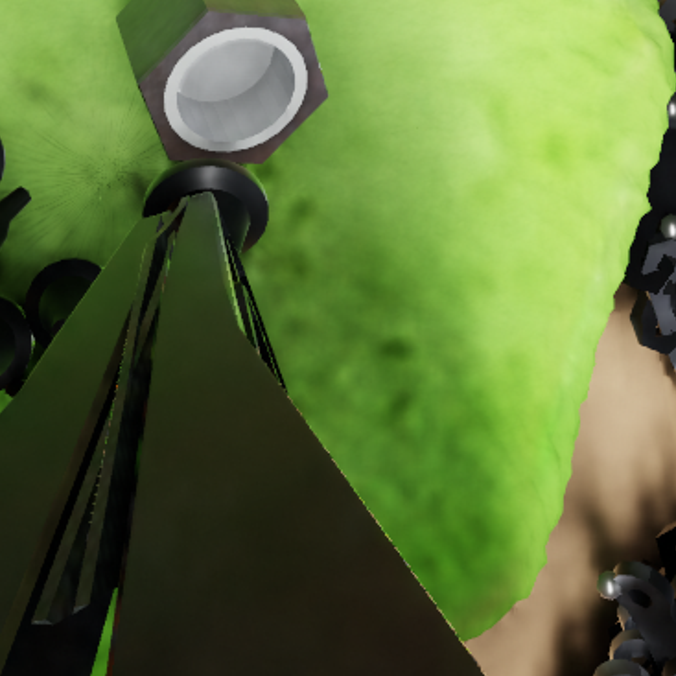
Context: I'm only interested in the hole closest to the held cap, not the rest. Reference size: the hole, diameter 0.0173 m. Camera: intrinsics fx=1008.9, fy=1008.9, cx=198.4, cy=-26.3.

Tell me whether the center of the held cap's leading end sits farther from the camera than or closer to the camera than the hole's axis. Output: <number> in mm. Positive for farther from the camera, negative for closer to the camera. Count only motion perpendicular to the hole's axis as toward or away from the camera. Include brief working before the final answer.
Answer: Leading end at (204, 202), hole at (236, 91)
Gap along the axis ≈ 17.2 mm
Pushed straight in, it lands at (175, 123)
Its miss has a component of 5.5 px farther from the camera
Scale that way ≈ 5.64 px/mm
Offset = 5.5 / 5.64 = 1.0 mm
=> 1.0
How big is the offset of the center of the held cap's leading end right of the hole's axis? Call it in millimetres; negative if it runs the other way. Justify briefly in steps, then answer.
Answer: Leading end at (204, 202), hole at (236, 91)
Gap along the axis ≈ 17.2 mm
Pushed straight in, it lands at (175, 123)
Its miss has a component of 68.2 px left
Scale that way ≈ 7.08 px/mm
Offset = 68.2 / 7.08 = 9.6 mm
=> -9.6
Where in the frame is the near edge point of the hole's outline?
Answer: (218, 44)
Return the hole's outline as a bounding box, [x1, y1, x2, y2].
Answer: [176, 38, 295, 141]
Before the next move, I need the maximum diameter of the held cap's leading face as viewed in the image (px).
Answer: 124 px
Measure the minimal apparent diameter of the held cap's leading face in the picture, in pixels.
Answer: 96 px
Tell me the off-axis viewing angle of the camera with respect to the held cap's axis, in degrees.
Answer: 41 degrees
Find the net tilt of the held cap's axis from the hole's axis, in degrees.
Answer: 11 degrees
